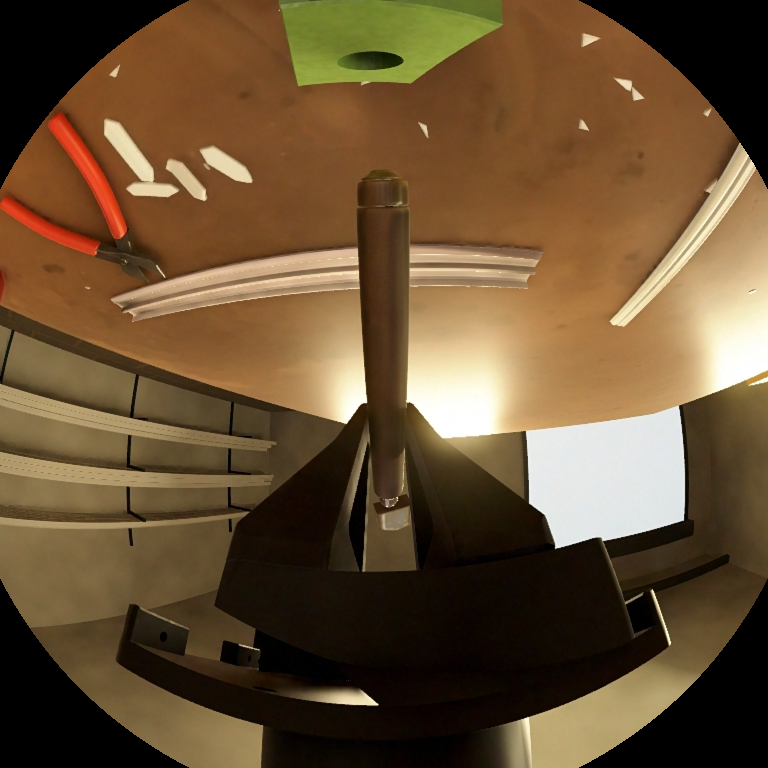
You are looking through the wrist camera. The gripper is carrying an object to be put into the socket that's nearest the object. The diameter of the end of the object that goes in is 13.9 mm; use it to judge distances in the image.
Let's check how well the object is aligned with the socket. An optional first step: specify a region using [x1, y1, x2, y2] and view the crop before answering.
[180, 30, 570, 420]
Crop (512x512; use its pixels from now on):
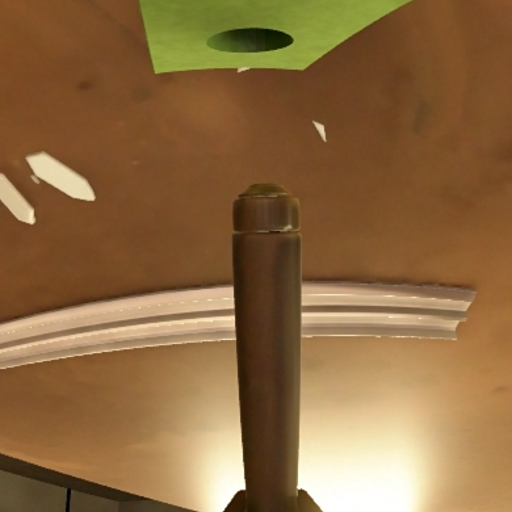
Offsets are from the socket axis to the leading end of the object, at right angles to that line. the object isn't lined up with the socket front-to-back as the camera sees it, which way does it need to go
forward, toward the camera
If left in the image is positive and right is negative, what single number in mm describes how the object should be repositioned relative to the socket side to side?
+2.2 mm
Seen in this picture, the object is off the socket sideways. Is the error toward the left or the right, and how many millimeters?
Toward the right, 2.2 mm
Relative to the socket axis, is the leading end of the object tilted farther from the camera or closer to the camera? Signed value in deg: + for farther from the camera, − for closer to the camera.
6
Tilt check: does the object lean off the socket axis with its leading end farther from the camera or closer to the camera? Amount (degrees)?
Farther, 6°
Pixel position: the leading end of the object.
(265, 184)
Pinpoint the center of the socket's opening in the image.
(249, 41)
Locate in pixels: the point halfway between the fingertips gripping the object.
(271, 504)
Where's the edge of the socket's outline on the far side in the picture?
(250, 52)
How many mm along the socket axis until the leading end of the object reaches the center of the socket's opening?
30.4 mm
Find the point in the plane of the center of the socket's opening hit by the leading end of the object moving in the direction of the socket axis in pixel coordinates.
(262, 46)
